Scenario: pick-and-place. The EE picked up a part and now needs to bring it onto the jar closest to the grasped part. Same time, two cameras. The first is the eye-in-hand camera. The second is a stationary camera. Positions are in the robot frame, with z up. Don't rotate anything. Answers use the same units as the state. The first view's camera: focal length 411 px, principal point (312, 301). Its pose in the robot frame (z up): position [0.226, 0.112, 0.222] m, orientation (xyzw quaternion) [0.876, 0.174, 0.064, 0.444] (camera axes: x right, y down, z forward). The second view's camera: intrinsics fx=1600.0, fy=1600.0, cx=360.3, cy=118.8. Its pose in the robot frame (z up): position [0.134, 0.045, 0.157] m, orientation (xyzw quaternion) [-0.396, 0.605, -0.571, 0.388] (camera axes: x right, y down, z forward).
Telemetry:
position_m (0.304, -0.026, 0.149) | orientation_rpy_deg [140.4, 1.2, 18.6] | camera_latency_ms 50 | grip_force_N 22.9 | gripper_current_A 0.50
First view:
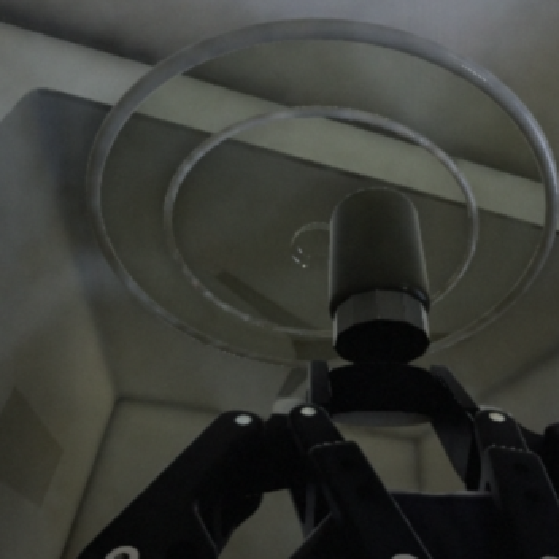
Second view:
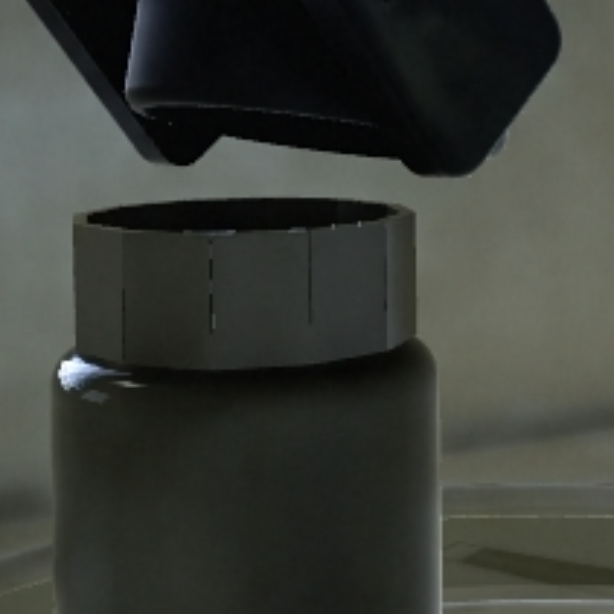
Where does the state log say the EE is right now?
(0.304, -0.026, 0.149)

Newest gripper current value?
0.50 A
